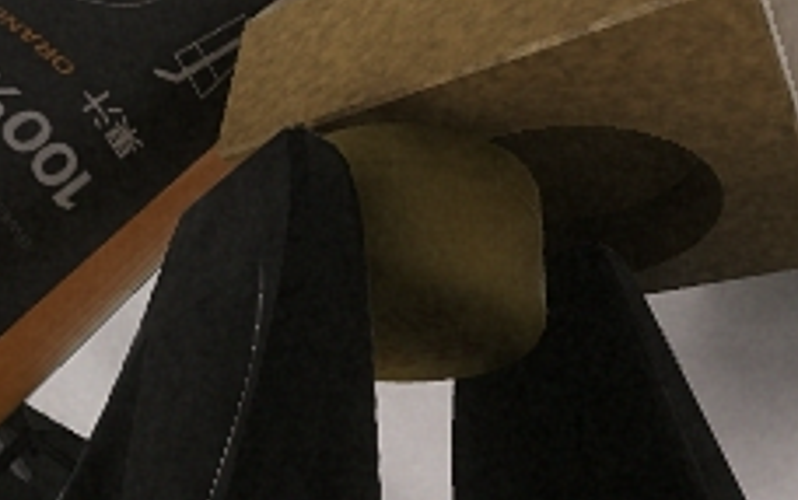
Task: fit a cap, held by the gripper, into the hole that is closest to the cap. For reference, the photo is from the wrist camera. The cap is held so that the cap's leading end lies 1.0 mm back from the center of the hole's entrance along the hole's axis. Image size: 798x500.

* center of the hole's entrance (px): (563, 216)
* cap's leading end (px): (400, 204)
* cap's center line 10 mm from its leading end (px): (399, 283)
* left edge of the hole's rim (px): (414, 214)
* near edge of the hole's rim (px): (578, 125)
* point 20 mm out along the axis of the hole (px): (573, 383)
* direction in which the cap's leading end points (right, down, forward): [0.02, -0.84, 0.54]
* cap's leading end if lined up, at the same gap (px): (564, 223)
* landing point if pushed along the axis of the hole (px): (401, 196)
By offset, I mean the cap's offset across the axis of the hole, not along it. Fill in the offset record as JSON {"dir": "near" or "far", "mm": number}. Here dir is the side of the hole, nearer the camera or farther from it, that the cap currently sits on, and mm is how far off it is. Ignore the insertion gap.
{"dir": "near", "mm": 4.0}
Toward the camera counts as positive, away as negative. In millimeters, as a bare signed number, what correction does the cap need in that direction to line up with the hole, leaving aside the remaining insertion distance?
-4.0
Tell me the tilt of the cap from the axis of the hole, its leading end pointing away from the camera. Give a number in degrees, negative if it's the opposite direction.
-1
